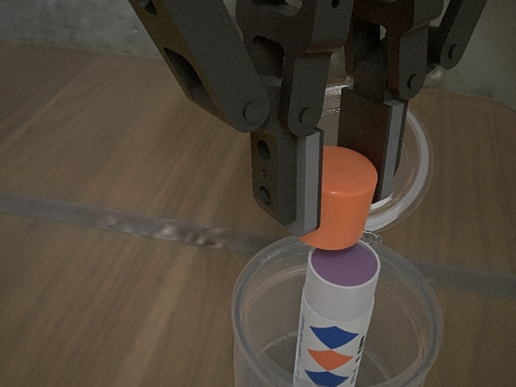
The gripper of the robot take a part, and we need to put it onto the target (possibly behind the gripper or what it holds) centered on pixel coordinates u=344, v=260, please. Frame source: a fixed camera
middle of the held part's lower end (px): [325, 222]
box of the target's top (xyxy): [308, 235, 379, 288]
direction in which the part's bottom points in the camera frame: [-0.08, 0.76, 0.64]
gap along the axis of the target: 6 mm
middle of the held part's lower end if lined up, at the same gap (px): [346, 247]
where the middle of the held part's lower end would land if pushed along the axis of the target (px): [324, 235]
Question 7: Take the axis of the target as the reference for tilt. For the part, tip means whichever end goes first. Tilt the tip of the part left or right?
Right
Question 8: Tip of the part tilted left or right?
Left
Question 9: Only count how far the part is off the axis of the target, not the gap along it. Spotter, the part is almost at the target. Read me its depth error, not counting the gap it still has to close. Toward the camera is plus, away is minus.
-11 mm
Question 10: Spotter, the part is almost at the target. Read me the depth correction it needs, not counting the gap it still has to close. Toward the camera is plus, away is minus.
+11 mm
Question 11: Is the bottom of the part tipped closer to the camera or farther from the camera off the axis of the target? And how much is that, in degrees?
1 degree closer
